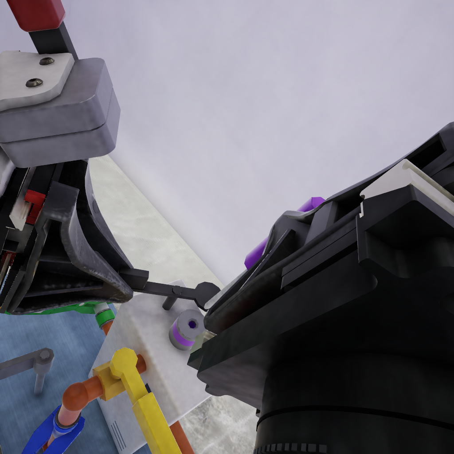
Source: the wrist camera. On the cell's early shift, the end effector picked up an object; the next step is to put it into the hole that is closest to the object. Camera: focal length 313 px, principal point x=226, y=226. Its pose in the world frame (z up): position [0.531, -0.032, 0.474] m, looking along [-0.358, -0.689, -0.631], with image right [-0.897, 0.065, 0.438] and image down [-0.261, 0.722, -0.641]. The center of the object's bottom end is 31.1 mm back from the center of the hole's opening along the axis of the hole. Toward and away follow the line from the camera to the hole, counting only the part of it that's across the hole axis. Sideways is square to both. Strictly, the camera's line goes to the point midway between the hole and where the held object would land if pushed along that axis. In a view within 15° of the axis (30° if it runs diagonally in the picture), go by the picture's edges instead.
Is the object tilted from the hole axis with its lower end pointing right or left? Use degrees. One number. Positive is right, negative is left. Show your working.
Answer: Lower end at x=205, y=307
30 mm back along its center line: x=224, y=292
If it were straight, that would be at x=221, y=288
The difference has a component of 4.6 px right
At about 1.37 px/mm, that's 4.6 / 1.37 = 3.4 mm
Its tail end leans asin(3.4 / 30) = 7° that way, so its lower end points left
Answer: -7
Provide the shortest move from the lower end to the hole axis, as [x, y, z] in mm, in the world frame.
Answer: [-1.7, -1.3, 0.0]
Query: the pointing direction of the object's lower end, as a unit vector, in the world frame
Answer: [0.07, -0.09, -0.99]
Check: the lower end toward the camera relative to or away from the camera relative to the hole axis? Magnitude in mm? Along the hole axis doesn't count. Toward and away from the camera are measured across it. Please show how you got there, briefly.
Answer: Lower end at x=205, y=307, hole at x=193, y=323
Gap along the axis ≈ 31.1 mm
Pushed straight in, it lands at x=191, y=324
Its miss has a component of 2.1 px toward the camera
Scale that way ≈ 1.01 px/mm
Offset = 2.1 / 1.01 = 2.1 mm
Answer: Toward, 2.1 mm
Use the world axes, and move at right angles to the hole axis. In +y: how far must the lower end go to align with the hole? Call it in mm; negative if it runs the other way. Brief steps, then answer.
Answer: Move right ≈ 0.7 mm, along [-0.81, 0.58, 0.00]
Move away from the camera ≈ 2.1 mm, along [-0.58, -0.81, 0.00]
y: 0.7 × 0.58 + 2.1 × -0.81 = -1.3 mm
Answer: -1.3
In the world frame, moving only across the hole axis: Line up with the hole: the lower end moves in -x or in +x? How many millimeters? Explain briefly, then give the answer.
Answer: Move right ≈ 0.7 mm, along [-0.81, 0.58, 0.00]
Move away from the camera ≈ 2.1 mm, along [-0.58, -0.81, 0.00]
x: 0.7 × -0.81 + 2.1 × -0.58 = -1.8 mm
Answer: -x, 1.8 mm
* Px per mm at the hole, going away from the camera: 1.0
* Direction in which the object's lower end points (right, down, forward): [-0.51, 0.55, 0.66]
